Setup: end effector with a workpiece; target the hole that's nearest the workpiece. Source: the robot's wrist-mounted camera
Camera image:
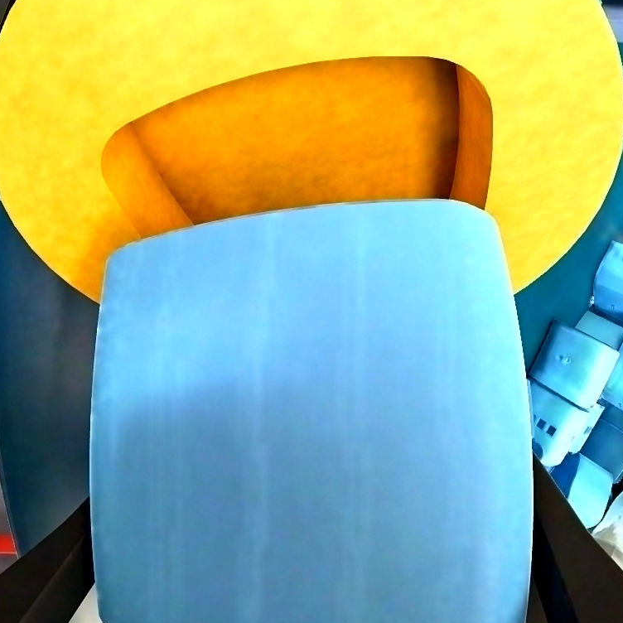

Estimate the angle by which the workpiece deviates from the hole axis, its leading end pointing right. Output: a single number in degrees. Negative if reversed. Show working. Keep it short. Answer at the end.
Leading end at (313, 293)
50 mm back along its center line: (319, 523)
If it were straight, that would be at (322, 530)
The difference has a component of 2.4 px left
At about 5.14 px/mm, that's 2.4 / 5.14 = 0.5 mm
Its rear end leans asin(0.5 / 50) = 1° that way, so its leading end points right
So: +1
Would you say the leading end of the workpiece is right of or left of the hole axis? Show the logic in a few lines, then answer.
Leading end at (313, 293), hole at (313, 227)
Gap along the axis ≈ 10.9 mm
Pushed straight in, it lands at (311, 254)
Its miss has a component of 3.4 px left
Scale that way ≈ 4.39 px/mm
Offset = 3.4 / 4.39 = 0.8 mm
So: left
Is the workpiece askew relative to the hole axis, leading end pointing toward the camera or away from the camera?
toward
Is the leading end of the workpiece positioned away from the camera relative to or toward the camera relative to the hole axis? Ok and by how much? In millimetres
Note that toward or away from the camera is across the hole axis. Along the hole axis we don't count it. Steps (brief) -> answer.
Leading end at (313, 293), hole at (313, 227)
Gap along the axis ≈ 10.9 mm
Pushed straight in, it lands at (311, 254)
Its miss has a component of 26.6 px away from the camera
Scale that way ≈ 2.7 px/mm
Offset = 26.6 / 2.7 = 9.9 mm
So: away, 9.9 mm
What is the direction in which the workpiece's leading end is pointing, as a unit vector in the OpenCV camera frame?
[-0.02, -0.95, 0.30]
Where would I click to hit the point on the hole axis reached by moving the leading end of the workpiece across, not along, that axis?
(315, 268)
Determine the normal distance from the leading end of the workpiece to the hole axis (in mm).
9.9 mm
